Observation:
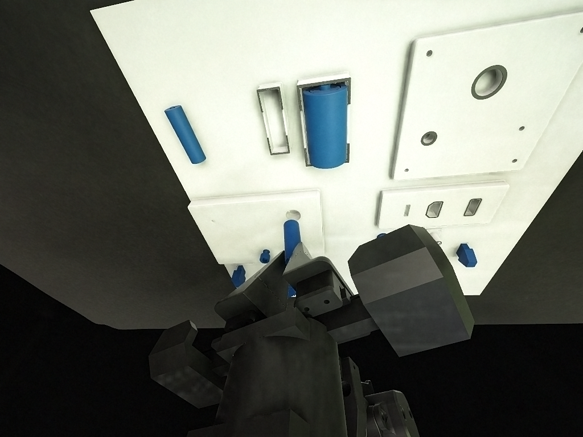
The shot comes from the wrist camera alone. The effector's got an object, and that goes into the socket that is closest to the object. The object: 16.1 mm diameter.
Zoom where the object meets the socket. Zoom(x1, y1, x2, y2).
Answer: zoom(230, 180, 330, 280)
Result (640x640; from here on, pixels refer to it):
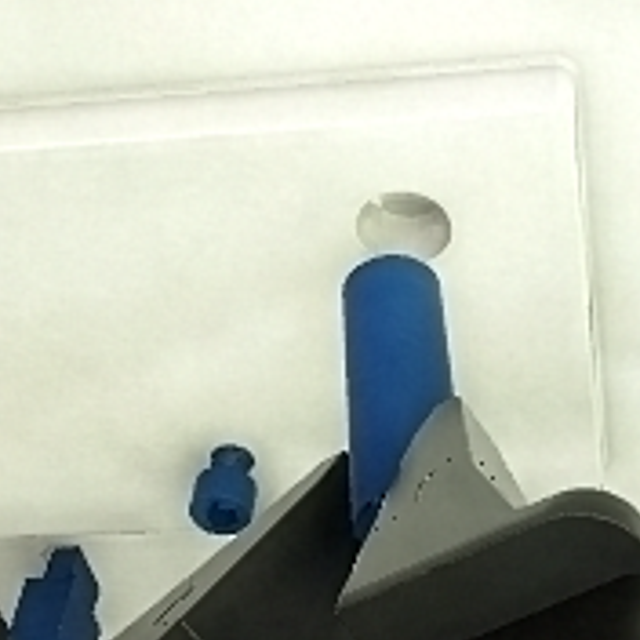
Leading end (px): (391, 290)
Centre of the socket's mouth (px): (403, 229)
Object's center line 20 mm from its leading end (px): (398, 377)
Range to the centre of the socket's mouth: 25.6 cm
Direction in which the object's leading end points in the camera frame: [-0.06, -0.64, 0.76]
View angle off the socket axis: 40 degrees
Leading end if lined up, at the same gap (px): (394, 311)
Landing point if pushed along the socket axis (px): (400, 209)

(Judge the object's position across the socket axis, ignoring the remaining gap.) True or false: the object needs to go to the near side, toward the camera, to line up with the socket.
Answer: False

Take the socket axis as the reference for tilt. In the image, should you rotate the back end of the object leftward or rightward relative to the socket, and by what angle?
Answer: Leftward, 7°
